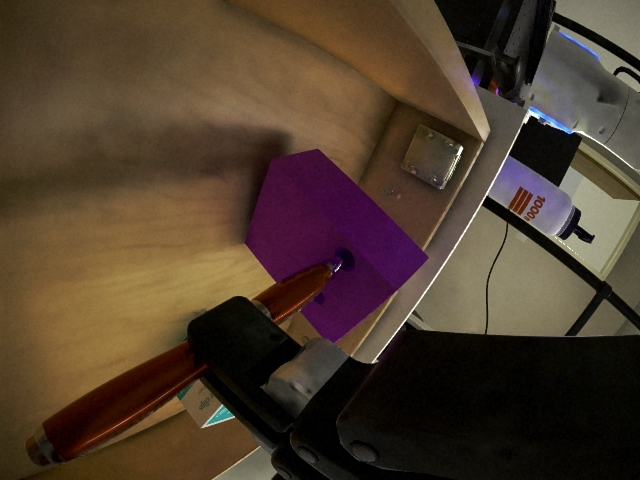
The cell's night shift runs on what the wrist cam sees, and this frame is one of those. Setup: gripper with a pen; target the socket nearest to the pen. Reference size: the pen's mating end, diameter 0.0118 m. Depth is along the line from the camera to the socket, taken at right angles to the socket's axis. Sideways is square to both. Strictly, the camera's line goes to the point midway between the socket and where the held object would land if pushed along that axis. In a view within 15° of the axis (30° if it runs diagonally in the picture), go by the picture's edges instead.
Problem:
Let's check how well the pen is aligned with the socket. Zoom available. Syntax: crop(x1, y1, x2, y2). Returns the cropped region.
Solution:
crop(240, 190, 360, 310)
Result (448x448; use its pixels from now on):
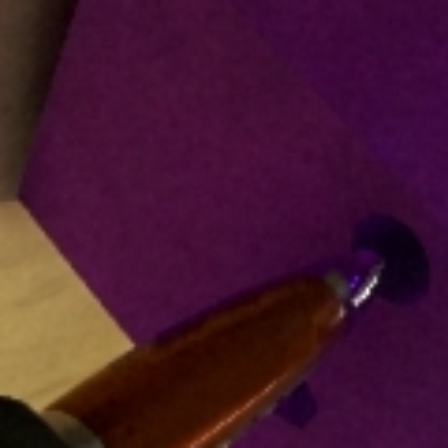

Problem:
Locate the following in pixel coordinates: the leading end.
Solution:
[375, 265]

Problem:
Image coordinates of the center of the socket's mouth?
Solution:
[390, 259]

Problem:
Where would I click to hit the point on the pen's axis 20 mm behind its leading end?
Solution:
[283, 327]

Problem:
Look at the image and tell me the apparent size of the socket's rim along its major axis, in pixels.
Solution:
100

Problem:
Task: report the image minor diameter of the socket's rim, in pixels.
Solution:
68

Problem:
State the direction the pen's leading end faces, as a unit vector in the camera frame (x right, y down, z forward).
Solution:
[0.55, -0.28, 0.78]

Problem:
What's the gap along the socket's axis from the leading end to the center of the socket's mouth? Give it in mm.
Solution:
2.1 mm

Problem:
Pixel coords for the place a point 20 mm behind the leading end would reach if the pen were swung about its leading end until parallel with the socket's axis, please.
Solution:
[264, 337]

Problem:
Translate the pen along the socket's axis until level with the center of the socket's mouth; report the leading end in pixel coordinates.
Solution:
[385, 258]

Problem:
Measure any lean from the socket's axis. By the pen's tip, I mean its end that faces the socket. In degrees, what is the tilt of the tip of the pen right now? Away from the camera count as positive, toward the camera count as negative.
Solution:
+10°

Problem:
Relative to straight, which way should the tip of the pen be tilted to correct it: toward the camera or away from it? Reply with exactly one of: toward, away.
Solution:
toward

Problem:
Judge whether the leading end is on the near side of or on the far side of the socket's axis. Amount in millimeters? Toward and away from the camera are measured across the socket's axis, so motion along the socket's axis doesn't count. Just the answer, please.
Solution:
0.6 mm to the far side

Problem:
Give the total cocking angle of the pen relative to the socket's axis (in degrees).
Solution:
10
